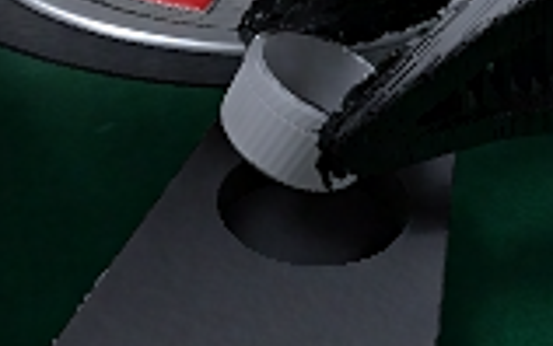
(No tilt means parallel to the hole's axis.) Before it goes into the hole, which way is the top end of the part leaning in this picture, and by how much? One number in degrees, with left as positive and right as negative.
-21°
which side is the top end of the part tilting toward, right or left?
right
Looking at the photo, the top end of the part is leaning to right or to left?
right
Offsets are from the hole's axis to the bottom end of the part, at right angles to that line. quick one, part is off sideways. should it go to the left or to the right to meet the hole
to the right
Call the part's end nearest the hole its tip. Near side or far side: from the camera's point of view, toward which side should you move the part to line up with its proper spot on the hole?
Near side
